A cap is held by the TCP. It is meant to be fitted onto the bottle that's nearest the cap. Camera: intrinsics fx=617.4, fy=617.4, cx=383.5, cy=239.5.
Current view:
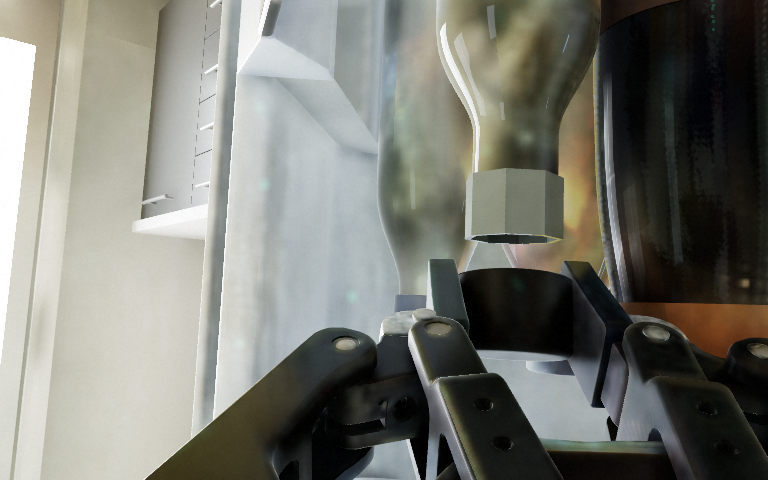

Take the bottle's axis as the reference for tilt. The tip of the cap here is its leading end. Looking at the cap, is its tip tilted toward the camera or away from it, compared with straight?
away
